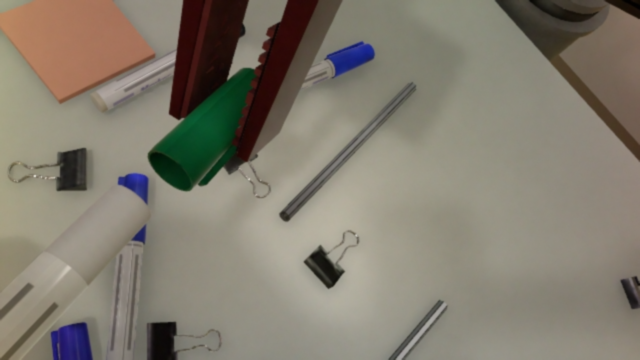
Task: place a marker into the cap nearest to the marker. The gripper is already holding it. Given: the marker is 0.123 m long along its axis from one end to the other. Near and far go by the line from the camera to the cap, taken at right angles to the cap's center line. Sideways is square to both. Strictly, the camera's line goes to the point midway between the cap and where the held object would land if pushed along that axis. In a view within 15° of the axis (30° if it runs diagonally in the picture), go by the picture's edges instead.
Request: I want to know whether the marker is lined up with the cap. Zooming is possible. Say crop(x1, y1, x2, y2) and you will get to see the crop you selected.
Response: crop(0, 80, 280, 360)
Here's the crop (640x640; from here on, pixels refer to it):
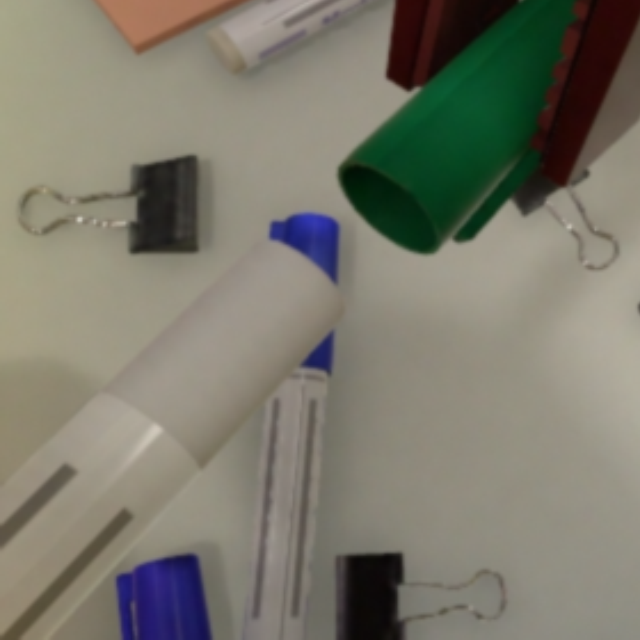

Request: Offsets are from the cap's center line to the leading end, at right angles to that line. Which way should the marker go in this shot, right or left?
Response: It should go right.

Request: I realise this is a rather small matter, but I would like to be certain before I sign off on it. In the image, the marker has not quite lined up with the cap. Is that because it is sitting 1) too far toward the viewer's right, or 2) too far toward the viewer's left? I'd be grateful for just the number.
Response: 2

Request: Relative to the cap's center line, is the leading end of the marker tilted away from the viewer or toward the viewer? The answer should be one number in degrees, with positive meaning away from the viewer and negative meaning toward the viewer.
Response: 1

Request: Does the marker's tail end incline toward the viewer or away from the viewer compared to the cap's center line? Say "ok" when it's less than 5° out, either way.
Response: ok

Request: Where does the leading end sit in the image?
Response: (303, 276)

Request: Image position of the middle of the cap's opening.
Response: (389, 209)

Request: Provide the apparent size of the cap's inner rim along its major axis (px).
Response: 118

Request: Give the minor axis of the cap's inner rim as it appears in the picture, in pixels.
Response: 47

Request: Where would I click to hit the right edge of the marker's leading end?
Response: (346, 314)

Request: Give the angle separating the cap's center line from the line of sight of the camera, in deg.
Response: 66

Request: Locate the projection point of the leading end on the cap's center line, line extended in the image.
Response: (316, 283)

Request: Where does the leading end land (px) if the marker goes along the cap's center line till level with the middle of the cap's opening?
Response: (376, 202)

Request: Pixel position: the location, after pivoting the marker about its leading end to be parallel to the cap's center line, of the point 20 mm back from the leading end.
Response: (175, 406)
